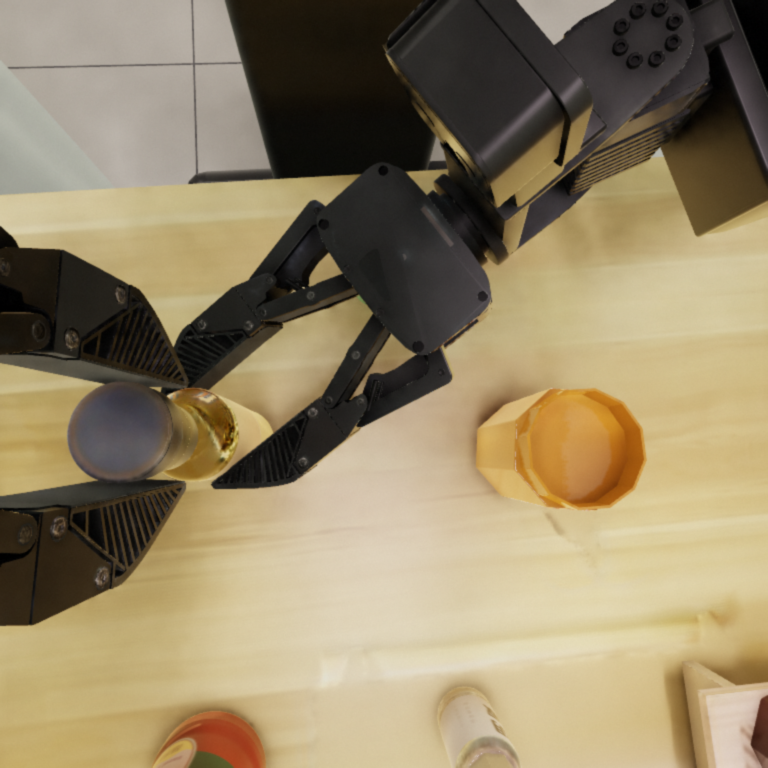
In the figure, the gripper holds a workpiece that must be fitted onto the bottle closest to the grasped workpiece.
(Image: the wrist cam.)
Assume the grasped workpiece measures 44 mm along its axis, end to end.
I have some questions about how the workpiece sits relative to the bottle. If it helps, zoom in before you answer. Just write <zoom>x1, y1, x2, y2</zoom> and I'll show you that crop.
<zoom>100, 340, 280, 520</zoom>
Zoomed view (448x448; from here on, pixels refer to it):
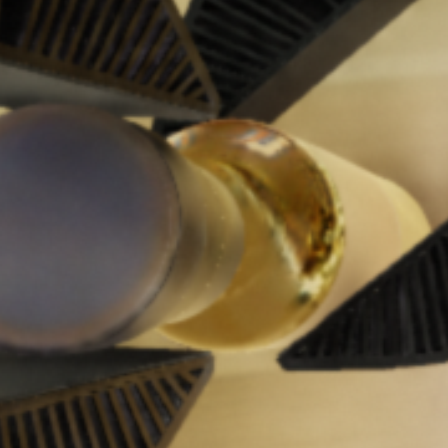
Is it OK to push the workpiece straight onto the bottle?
No. Move the workpiece 3 mm up in the image and 2 mm away from the camera. Then push it straight on.
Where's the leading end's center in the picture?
[161, 241]
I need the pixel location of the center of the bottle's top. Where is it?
[177, 227]
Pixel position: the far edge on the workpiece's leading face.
[77, 230]
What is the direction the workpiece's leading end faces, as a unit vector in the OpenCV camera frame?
[-0.08, 0.13, 0.99]
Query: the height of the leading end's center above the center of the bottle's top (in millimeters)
12 mm
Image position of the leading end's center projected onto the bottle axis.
[151, 223]
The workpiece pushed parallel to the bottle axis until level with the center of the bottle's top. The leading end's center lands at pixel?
[186, 244]
